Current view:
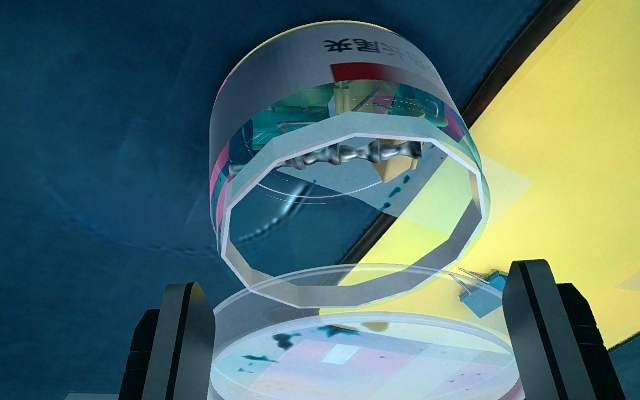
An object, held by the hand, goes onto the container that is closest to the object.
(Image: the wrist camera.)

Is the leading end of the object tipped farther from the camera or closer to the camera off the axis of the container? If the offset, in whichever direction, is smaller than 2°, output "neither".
neither

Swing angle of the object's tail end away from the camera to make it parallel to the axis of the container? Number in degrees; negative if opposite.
-1.5

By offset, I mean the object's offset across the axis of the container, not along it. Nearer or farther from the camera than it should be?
farther

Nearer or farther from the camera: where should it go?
nearer

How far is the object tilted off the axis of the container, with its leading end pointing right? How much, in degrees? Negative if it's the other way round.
8.7

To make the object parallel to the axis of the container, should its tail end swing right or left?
Right

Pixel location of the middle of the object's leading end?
(361, 351)

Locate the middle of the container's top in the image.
(356, 236)

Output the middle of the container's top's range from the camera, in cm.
18.6 cm

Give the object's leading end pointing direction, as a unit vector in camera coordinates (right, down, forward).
[0.00, -0.76, 0.65]

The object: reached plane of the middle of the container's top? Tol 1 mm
No

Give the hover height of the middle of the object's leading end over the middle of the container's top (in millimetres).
37.8 mm

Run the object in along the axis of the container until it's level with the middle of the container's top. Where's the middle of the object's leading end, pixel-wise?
(341, 258)

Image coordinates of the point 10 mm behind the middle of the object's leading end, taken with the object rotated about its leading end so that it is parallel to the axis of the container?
(367, 381)

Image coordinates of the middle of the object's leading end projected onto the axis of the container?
(380, 331)

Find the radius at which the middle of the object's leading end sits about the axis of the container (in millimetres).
12.8 mm
